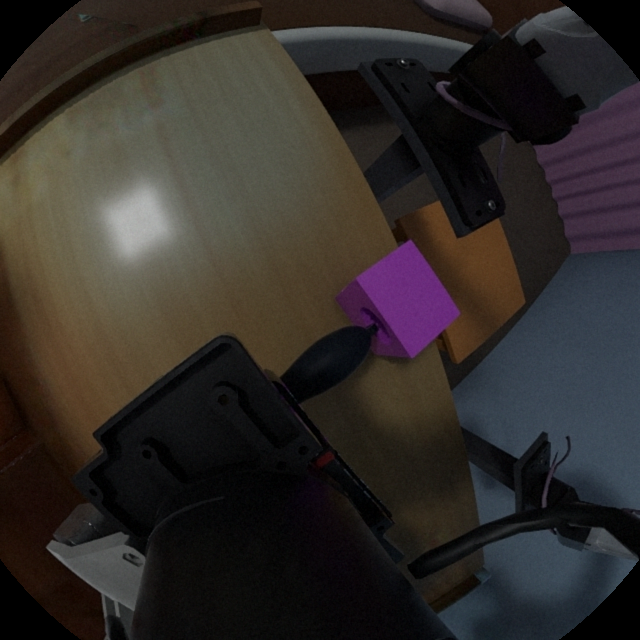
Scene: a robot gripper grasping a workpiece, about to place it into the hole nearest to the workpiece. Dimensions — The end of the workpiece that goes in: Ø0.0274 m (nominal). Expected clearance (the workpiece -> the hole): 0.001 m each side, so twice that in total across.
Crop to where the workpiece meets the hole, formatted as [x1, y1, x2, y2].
[280, 290, 420, 430]
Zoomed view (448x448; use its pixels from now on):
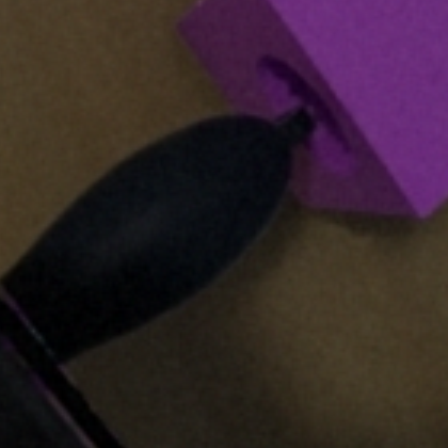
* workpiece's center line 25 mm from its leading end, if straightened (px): (205, 193)
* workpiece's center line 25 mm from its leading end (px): (206, 192)
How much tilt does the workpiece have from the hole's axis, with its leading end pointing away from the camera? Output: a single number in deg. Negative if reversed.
3
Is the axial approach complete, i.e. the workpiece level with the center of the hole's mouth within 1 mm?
yes
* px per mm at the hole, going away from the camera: 1.5
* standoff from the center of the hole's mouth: 1 mm
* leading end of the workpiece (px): (308, 114)
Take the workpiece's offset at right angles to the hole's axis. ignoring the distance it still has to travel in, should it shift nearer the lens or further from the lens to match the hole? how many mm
further from the lens, 4 mm
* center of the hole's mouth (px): (305, 116)
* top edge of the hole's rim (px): (258, 57)
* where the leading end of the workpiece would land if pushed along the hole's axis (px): (310, 112)
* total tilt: 3°
